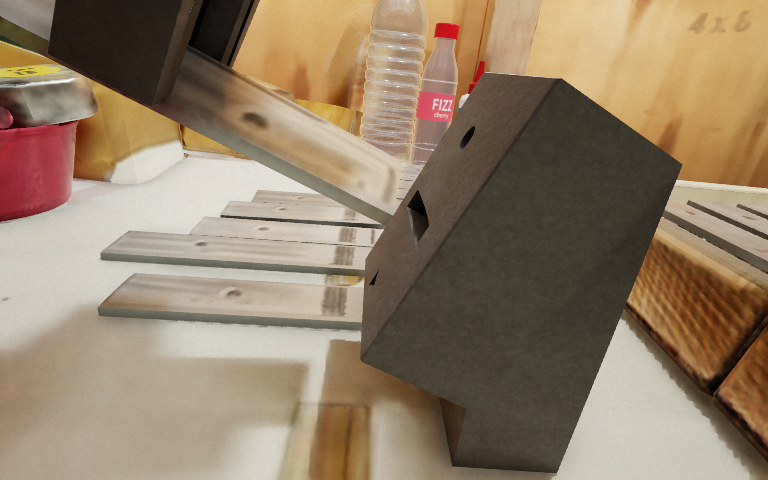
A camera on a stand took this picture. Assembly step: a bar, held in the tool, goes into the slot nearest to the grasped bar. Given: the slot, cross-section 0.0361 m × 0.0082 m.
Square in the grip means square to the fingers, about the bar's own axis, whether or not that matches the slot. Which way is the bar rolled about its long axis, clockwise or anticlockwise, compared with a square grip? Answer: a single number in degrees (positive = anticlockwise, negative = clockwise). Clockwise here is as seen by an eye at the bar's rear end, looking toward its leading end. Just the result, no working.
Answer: -17
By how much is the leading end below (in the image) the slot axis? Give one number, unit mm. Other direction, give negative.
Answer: -3.2
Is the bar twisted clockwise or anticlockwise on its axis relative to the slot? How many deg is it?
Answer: Clockwise, 18°
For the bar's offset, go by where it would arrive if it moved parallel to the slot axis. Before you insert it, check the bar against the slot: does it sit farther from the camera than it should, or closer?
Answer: Farther
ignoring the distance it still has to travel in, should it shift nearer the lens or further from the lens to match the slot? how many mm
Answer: nearer the lens, 3.8 mm
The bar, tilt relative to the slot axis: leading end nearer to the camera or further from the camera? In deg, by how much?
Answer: Further, 1°
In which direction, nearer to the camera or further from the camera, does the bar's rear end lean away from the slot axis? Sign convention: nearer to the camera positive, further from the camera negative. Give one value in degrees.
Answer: 1
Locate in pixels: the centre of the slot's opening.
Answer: [417, 214]
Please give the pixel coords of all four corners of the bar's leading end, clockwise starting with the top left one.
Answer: [402, 160], [393, 215], [385, 226], [395, 170]
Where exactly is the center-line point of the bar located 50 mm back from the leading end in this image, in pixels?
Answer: [253, 116]
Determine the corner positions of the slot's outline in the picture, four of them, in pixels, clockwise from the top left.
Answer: [418, 188], [430, 223], [415, 246], [406, 206]
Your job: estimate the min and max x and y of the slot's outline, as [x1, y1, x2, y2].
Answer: [406, 188, 430, 246]
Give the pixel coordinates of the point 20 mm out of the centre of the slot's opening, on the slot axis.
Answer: [364, 184]
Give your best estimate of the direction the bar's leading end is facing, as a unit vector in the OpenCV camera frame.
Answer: [0.87, 0.43, 0.23]
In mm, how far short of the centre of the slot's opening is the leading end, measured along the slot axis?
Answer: 9.6 mm
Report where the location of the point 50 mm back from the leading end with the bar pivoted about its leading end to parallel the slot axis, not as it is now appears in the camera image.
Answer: [255, 111]
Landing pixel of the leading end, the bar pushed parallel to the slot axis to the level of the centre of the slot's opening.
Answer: [419, 204]
